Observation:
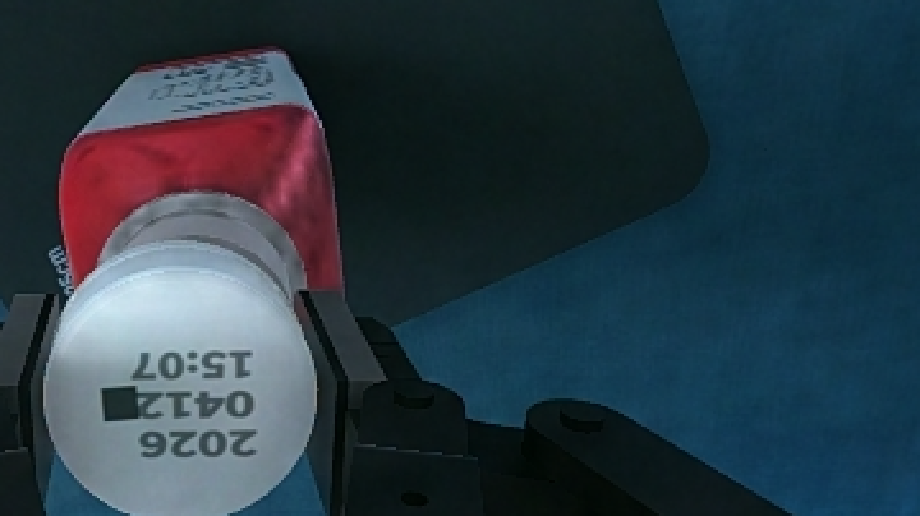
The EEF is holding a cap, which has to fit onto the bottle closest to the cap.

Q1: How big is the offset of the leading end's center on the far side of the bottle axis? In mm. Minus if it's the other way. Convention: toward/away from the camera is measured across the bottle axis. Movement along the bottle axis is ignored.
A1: +1.1
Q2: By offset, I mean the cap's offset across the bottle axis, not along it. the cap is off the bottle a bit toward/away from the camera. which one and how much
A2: away, 1.1 mm
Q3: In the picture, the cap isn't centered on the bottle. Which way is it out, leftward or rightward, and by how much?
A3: Leftward, 2.1 mm
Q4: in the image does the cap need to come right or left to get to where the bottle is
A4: right
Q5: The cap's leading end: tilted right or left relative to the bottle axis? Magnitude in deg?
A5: 5 deg left
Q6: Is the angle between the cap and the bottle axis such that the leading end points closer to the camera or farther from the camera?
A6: Farther
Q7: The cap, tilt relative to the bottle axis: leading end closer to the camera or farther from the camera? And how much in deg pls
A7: 5 deg farther
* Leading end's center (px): [177, 363]
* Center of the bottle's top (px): [195, 330]
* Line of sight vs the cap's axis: 19 deg
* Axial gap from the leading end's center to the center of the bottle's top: 12.2 mm
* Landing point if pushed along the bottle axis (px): [182, 334]
